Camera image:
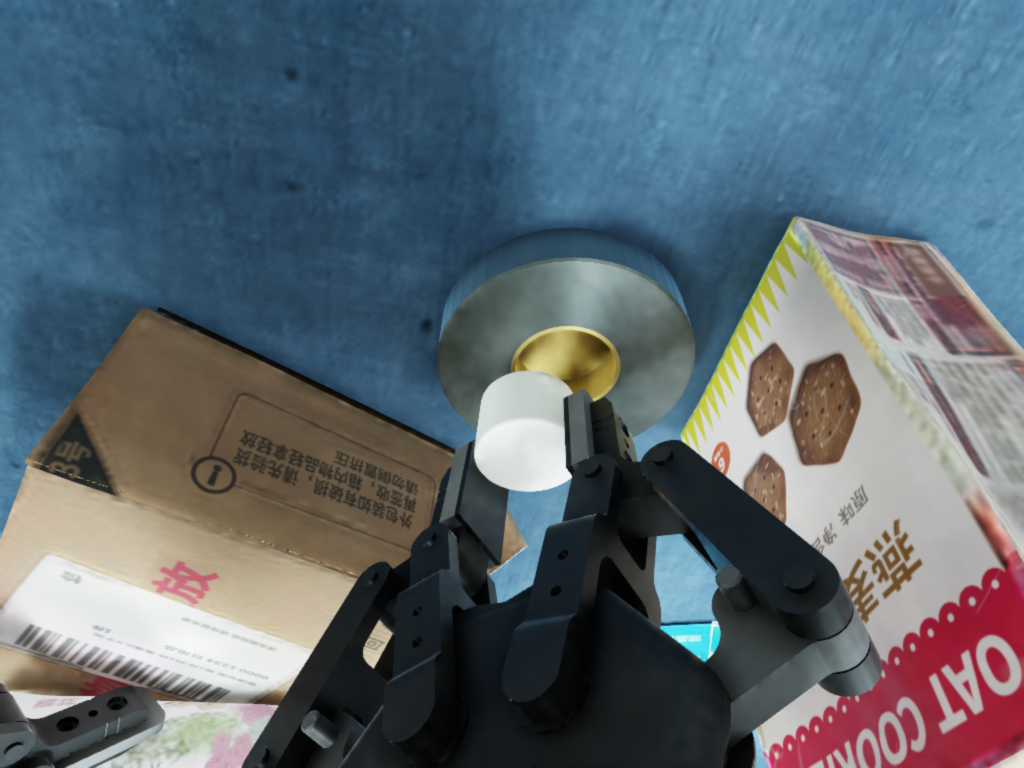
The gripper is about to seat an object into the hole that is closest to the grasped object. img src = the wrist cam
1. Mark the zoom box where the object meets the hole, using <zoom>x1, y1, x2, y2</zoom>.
<zoom>330, 240, 650, 560</zoom>
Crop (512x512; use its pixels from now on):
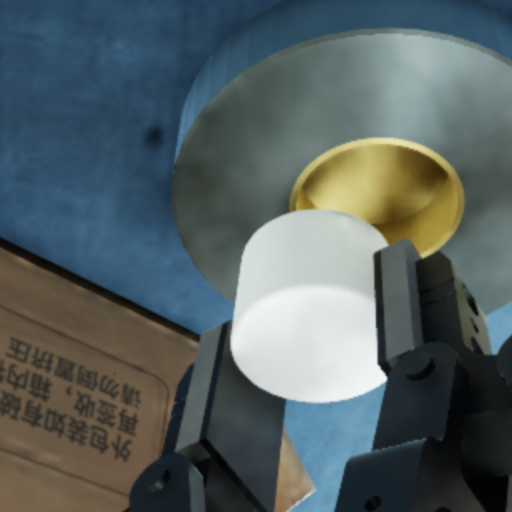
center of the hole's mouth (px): x=376, y=207
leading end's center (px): x=316, y=263
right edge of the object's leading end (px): x=392, y=259
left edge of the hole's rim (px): x=296, y=212
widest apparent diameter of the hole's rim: 161 px
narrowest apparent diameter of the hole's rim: 121 px
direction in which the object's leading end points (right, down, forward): [0.00, -0.68, 0.74]
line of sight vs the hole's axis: 41 degrees

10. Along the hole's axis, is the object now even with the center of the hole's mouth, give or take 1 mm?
no
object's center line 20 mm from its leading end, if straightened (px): x=318, y=335
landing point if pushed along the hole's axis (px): x=316, y=218
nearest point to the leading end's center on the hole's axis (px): x=380, y=252

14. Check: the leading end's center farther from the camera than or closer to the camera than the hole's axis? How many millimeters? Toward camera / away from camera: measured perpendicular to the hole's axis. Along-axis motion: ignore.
farther, 2 mm

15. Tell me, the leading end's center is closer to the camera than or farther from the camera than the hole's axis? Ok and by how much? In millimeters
farther, 2 mm

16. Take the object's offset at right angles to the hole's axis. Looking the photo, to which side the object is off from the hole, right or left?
Left

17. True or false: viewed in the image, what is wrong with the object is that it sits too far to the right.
False

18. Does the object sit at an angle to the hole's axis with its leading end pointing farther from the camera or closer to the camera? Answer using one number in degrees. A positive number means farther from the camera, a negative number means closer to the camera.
-1

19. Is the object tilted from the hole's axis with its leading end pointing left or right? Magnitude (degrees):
0 degrees
